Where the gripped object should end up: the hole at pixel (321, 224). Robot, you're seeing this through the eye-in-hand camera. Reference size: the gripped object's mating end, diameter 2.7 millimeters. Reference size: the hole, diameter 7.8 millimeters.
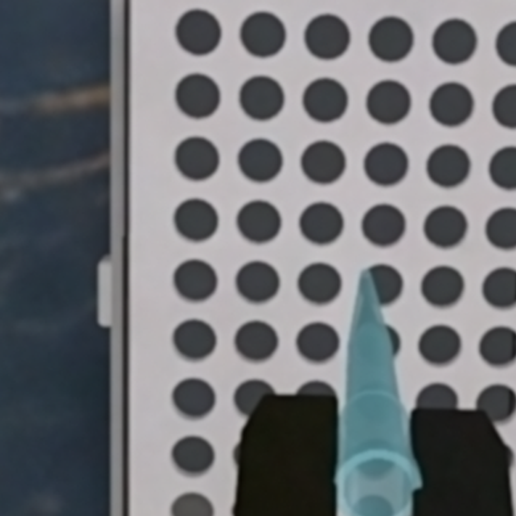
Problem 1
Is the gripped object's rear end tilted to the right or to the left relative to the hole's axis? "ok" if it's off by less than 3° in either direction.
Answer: ok
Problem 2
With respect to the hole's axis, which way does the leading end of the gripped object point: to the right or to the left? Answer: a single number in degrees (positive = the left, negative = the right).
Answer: -0.9
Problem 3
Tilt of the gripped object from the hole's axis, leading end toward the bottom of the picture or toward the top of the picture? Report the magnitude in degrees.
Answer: Up, 4.5°
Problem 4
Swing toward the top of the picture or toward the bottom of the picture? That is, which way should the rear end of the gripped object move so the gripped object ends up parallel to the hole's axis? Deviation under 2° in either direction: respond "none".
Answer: Up
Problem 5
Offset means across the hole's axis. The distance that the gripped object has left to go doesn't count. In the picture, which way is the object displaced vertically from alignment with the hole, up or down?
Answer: Down
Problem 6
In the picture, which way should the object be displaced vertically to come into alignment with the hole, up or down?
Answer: Up
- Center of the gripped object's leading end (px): (365, 273)
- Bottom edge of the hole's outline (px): (321, 246)
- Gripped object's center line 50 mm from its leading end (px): (373, 408)
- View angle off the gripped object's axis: 19.2°
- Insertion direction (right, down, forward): [-0.05, -0.18, 0.98]
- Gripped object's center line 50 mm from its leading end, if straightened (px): (379, 378)
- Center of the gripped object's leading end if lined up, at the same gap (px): (321, 239)
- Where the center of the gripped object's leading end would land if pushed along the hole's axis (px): (362, 256)
